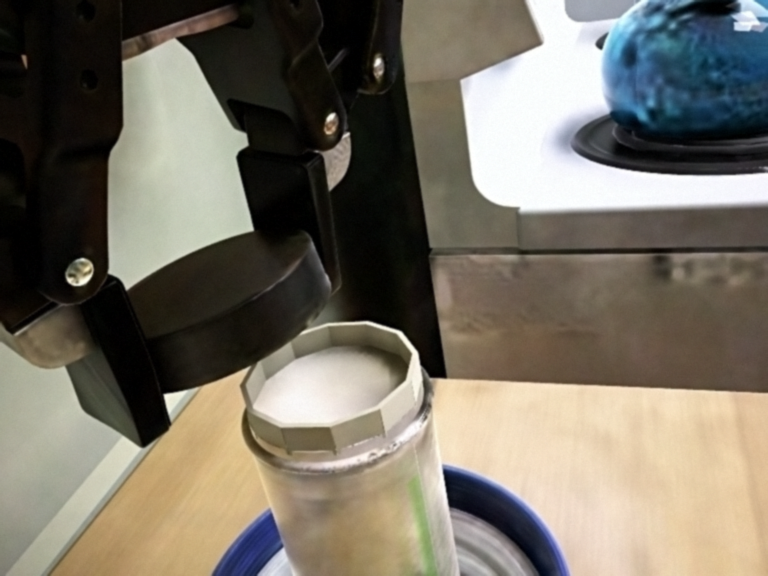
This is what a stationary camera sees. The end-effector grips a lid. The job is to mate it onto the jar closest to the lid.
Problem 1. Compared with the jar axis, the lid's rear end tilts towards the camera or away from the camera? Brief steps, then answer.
Bottom at [226, 325]
10 mm back along its center line: [207, 287]
If it were straight, that would be at [214, 287]
The difference has a component of 1.9 px away from the camera
At about 1.94 px/mm, that's 1.9 / 1.94 = 1.0 mm
Its rear end leans asin(1.0 / 10) = 6° that way, so its bottom points towards the camera
Answer: away
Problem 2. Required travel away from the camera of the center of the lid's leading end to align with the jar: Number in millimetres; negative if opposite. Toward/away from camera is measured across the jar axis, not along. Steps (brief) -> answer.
Bottom at [226, 325], jar at [329, 368]
Gap along the axis ≈ 20.3 mm
Pushed straight on, it lands at [249, 398]
Its miss has a component of 5.1 px towards the camera
Scale that way ≈ 2.32 px/mm
Offset = 5.1 / 2.32 = 2.2 mm
Answer: 2.2
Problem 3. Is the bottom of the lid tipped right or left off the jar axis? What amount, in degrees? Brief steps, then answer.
Bottom at [226, 325]
10 mm back along its center line: [207, 287]
If it were straight, that would be at [214, 287]
The difference has a component of 7.0 px left
At about 4.72 px/mm, that's 7.0 / 4.72 = 1.5 mm
Its rear end leans asin(1.5 / 10) = 9° that way, so its bottom points right
Answer: right, 9°
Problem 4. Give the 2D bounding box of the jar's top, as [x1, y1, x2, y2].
[241, 321, 417, 428]
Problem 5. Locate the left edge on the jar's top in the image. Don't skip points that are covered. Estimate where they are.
[241, 395]
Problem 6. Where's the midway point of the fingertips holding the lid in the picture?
[229, 355]
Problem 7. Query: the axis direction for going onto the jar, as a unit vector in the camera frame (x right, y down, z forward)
[0.16, 0.87, 0.47]
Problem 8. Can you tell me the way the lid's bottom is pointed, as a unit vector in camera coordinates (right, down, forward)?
[0.33, 0.86, 0.40]
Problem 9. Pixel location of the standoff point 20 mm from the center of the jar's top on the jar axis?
[312, 298]
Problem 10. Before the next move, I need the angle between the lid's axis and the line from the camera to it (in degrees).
69°
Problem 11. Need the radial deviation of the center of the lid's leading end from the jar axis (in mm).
20.2 mm
